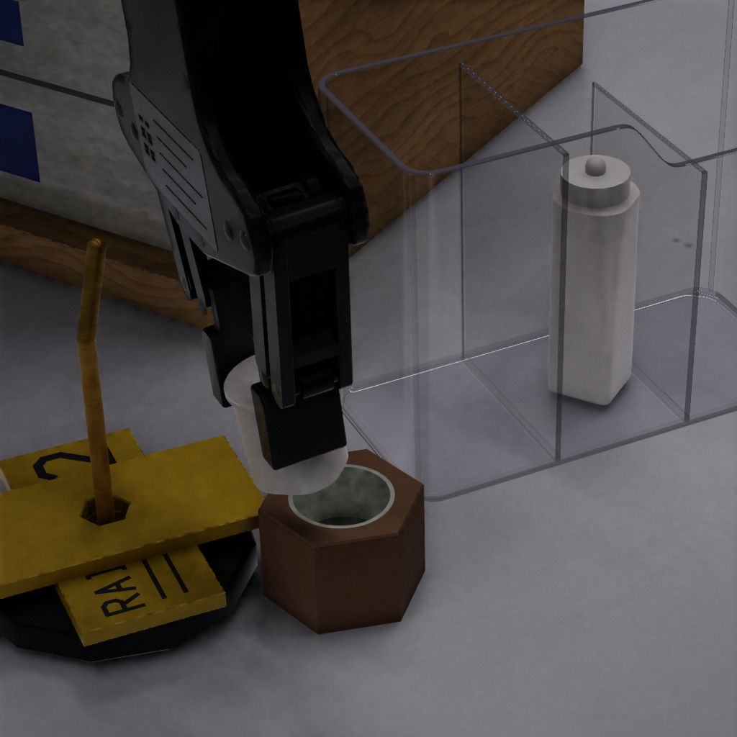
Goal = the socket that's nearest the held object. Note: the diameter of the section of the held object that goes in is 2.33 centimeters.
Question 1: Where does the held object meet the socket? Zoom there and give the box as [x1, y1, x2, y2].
[210, 330, 530, 650]
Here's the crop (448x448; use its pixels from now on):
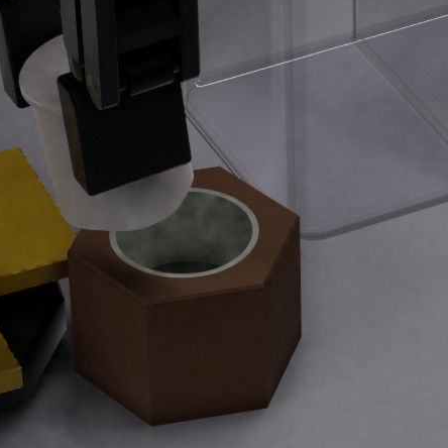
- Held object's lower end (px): (126, 191)
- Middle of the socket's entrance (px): (184, 231)
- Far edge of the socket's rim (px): (181, 191)
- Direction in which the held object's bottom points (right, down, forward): [0.18, 0.83, 0.53]
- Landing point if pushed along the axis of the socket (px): (130, 273)

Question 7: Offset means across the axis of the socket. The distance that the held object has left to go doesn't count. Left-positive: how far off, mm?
9.5 mm

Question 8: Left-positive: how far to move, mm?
-9.5 mm

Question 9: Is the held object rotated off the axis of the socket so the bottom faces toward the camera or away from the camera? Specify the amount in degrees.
Toward, 2°

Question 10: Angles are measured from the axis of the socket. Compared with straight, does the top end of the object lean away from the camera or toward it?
away

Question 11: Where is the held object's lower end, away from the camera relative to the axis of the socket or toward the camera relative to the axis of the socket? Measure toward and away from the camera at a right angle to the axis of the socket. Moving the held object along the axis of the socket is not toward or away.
Toward

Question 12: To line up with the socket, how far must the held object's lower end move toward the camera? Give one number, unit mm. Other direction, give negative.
-11.1

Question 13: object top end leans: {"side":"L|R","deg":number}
{"side":"L","deg":9}

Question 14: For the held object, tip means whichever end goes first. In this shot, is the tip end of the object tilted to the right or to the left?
It's tilted to the right.
